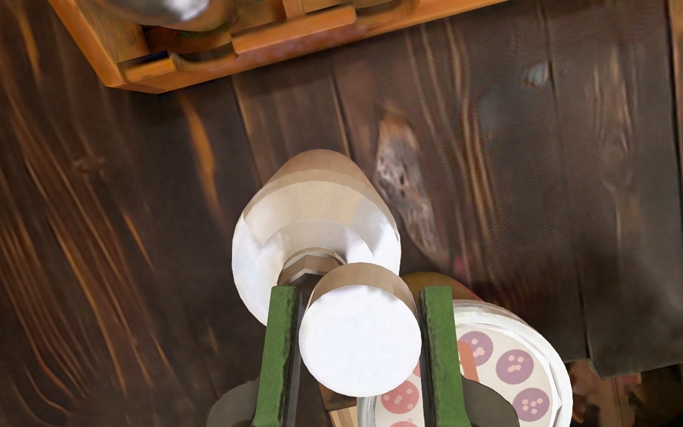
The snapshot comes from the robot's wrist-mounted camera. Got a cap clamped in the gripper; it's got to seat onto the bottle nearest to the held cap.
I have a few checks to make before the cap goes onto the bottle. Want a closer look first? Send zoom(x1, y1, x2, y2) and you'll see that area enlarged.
zoom(220, 187, 460, 427)
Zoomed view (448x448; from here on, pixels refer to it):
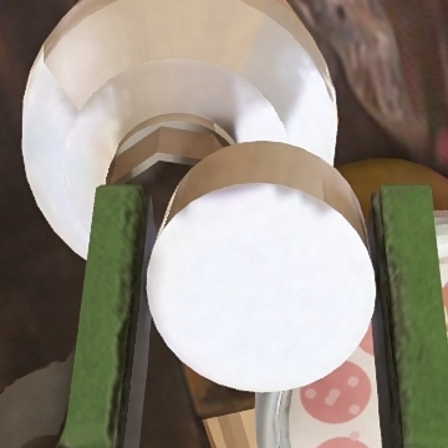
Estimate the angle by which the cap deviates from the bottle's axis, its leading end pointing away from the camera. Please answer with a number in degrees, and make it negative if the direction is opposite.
-1
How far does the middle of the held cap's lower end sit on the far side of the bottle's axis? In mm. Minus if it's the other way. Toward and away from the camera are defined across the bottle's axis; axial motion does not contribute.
-3.6
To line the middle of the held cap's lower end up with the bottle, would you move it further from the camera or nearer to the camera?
Further
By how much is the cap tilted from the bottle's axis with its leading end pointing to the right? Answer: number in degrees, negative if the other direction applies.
6
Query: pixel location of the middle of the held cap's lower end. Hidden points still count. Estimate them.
(264, 235)
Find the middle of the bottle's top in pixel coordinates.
(174, 223)
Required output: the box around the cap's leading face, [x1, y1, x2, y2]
[165, 140, 364, 325]
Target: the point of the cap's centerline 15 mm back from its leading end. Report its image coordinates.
(260, 279)
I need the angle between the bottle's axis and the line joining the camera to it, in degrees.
22
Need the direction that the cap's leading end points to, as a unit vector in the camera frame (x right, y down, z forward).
[0.08, -0.22, 0.97]
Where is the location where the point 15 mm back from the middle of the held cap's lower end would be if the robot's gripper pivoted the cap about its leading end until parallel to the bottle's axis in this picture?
(271, 276)
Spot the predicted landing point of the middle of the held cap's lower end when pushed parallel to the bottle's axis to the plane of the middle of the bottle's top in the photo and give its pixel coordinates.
(257, 199)
